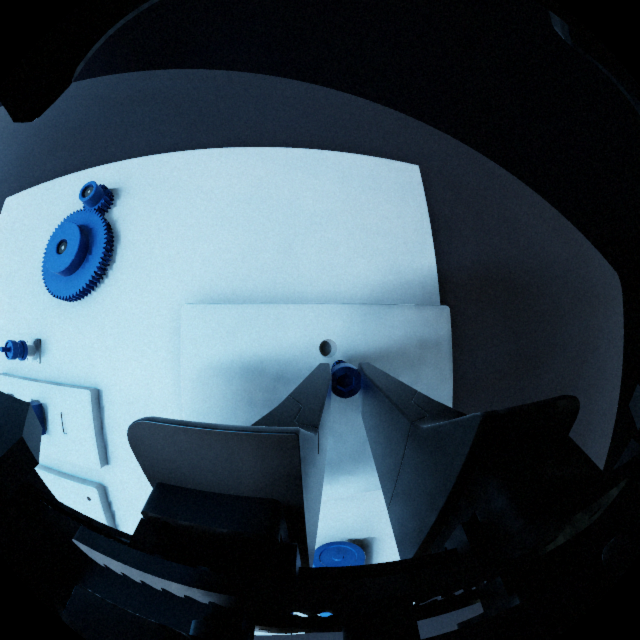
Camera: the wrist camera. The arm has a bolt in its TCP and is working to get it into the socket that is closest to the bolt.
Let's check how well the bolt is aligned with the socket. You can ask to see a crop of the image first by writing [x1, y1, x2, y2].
[290, 320, 390, 420]
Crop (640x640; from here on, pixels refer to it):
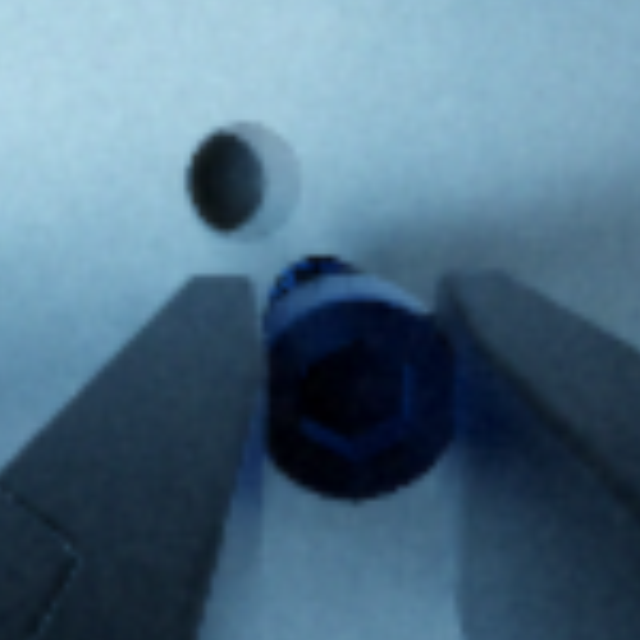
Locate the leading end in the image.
[319, 307]
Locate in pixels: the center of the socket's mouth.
[245, 180]
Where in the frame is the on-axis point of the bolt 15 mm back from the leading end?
[337, 352]
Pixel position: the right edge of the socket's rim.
[302, 180]
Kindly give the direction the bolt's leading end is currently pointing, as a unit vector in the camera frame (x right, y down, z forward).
[-0.01, -0.02, 1.00]
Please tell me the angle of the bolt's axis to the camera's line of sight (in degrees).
12
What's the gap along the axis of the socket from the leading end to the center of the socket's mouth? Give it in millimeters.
Hard to tell when looking along the axis: roughly 0 to 14 mm. A side view would help.
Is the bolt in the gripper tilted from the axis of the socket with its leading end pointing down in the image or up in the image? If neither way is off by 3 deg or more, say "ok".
Up
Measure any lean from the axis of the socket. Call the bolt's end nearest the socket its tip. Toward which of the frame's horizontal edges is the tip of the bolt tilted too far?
Toward the top edge
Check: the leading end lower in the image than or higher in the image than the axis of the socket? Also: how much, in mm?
9.4 mm lower
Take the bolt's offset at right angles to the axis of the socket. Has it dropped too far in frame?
Yes
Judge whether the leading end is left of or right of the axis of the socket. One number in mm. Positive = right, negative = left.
3.7
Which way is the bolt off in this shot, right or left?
It's off to the right.
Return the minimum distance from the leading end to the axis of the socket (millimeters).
10.1
